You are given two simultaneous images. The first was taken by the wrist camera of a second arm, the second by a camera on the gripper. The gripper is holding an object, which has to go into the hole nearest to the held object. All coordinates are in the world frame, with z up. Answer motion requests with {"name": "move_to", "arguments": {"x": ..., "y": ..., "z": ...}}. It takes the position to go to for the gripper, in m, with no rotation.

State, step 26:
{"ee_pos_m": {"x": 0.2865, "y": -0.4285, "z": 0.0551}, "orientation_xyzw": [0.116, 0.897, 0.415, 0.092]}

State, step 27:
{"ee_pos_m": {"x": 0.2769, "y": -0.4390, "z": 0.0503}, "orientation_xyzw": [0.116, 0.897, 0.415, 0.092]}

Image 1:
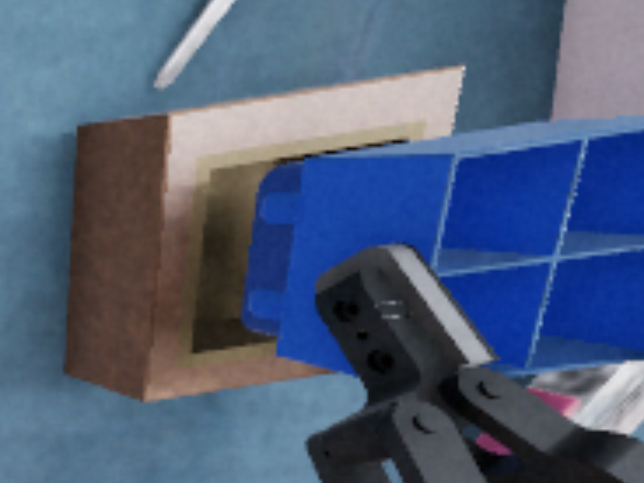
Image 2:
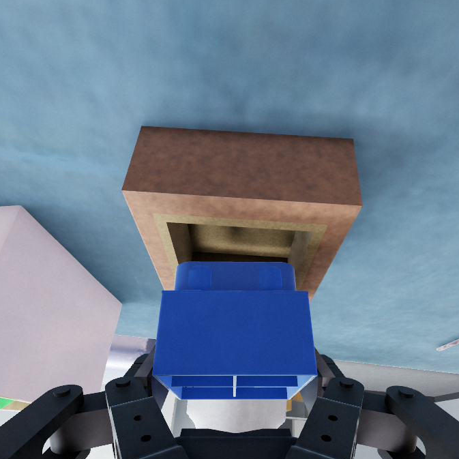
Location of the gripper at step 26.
{"x": 0.2865, "y": -0.4285, "z": 0.0551}
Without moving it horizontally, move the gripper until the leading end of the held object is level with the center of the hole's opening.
{"name": "move_to", "arguments": {"x": 0.2769, "y": -0.4390, "z": 0.0374}}
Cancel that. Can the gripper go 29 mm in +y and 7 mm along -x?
{"name": "move_to", "arguments": {"x": 0.2699, "y": -0.4100, "z": 0.0503}}
